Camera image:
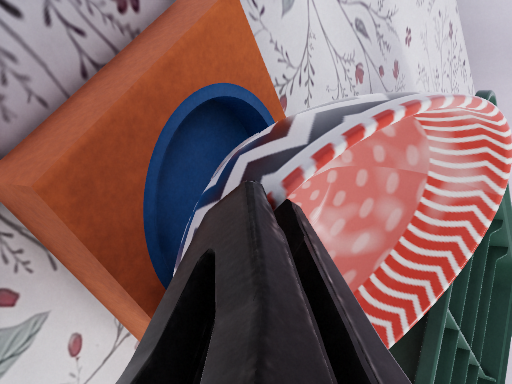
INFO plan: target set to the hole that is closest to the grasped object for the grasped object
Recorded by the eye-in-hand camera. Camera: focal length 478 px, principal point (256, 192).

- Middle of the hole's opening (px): (229, 198)
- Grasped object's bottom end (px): (264, 186)
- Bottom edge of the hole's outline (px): (219, 299)
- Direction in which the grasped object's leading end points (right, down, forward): [-0.53, -0.56, 0.63]
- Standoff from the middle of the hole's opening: 13.8 mm
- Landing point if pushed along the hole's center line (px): (233, 183)

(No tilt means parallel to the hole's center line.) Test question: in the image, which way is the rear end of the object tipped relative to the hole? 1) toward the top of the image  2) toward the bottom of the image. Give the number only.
2

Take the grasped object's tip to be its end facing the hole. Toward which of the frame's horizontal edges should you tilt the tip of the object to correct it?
Toward the bottom edge

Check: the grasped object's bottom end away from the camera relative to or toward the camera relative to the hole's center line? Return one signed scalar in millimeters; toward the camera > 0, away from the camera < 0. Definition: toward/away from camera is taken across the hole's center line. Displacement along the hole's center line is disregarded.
-1.4

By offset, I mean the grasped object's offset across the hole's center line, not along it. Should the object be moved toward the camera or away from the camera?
toward the camera

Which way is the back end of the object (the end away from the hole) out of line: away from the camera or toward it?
Toward it

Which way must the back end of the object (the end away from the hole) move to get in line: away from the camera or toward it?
Away from the camera

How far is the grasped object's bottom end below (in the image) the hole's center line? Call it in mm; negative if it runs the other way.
-5.7

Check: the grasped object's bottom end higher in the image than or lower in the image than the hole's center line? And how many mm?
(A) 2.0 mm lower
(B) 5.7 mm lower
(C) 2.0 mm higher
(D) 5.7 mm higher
D
